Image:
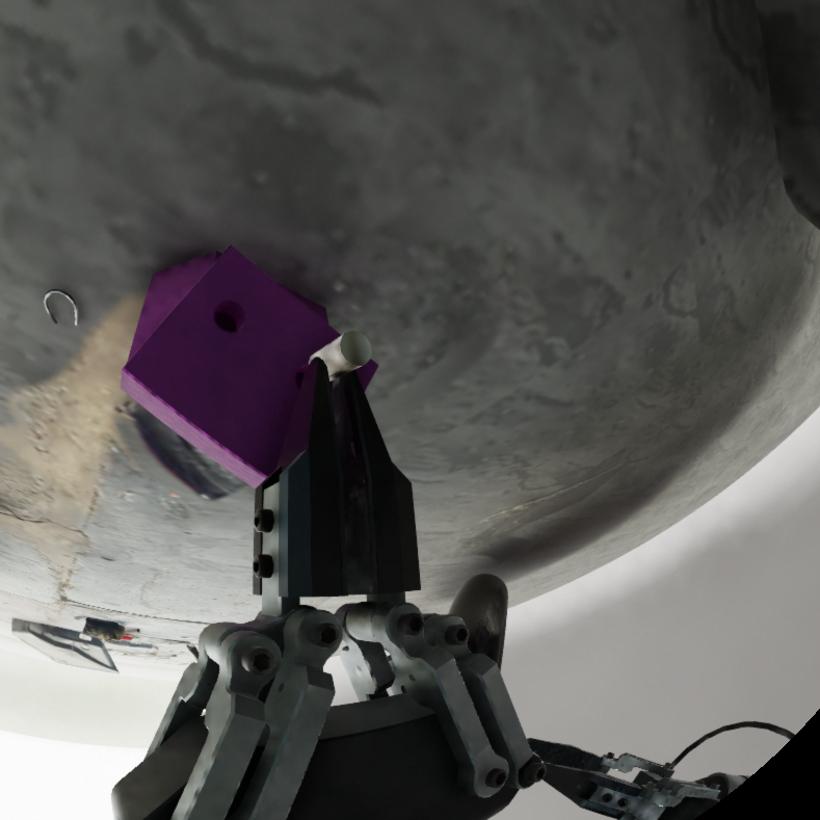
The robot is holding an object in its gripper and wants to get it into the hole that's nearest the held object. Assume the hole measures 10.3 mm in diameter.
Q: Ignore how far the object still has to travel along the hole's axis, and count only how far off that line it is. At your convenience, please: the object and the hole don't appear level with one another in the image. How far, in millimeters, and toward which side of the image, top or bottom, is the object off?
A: Toward the top, 2 mm

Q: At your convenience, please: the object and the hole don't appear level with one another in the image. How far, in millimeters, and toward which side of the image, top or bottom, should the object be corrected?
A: Toward the bottom, 2 mm

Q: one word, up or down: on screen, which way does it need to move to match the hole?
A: down

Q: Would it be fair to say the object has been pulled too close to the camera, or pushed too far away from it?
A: pulled
